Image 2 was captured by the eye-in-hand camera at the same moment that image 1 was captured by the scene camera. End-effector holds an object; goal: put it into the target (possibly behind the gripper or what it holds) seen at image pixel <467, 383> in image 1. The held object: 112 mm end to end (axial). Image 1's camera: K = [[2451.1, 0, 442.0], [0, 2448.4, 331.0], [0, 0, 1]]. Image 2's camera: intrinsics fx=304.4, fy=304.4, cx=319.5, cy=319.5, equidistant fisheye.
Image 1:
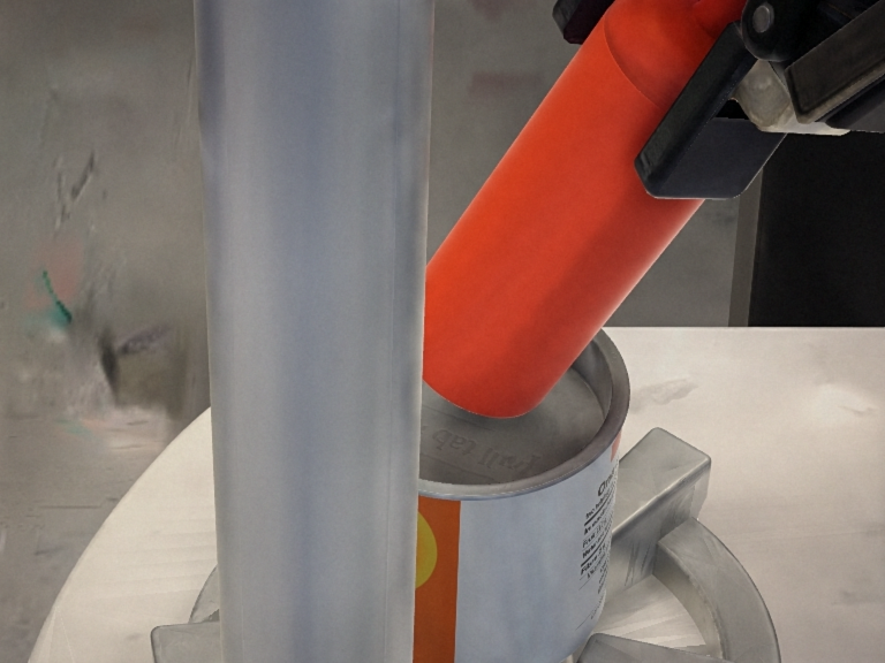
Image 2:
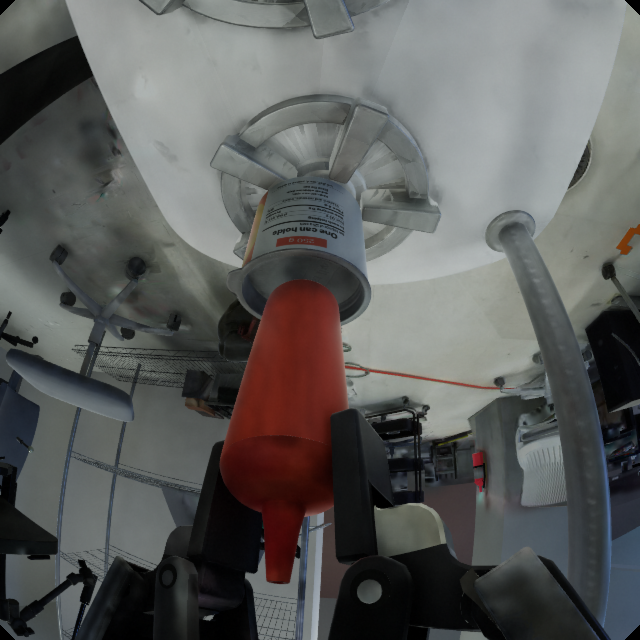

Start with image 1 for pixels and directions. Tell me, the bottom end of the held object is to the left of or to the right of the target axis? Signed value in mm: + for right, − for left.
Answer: +0.4
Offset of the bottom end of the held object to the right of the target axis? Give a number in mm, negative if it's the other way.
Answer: +0.4
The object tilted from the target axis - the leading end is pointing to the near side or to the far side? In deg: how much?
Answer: 4° to the far side
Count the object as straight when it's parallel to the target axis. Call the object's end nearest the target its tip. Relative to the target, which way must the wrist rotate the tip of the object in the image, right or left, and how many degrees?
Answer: Right, 27 degrees
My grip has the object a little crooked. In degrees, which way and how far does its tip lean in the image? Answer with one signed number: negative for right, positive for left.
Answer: 27°
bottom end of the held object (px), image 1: (469, 353)
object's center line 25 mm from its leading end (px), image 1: (530, 273)
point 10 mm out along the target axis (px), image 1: (467, 345)
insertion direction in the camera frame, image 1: [-0.01, 0.77, 0.64]
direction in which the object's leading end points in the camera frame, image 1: [-0.46, 0.63, 0.63]
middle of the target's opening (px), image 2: (302, 297)
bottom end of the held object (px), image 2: (302, 311)
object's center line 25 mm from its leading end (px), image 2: (298, 342)
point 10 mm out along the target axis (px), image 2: (300, 314)
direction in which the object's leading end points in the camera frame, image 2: [0.00, -0.53, 0.85]
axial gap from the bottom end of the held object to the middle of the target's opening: 8.5 mm
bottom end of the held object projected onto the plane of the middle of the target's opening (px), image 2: (303, 296)
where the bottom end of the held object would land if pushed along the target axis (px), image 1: (468, 385)
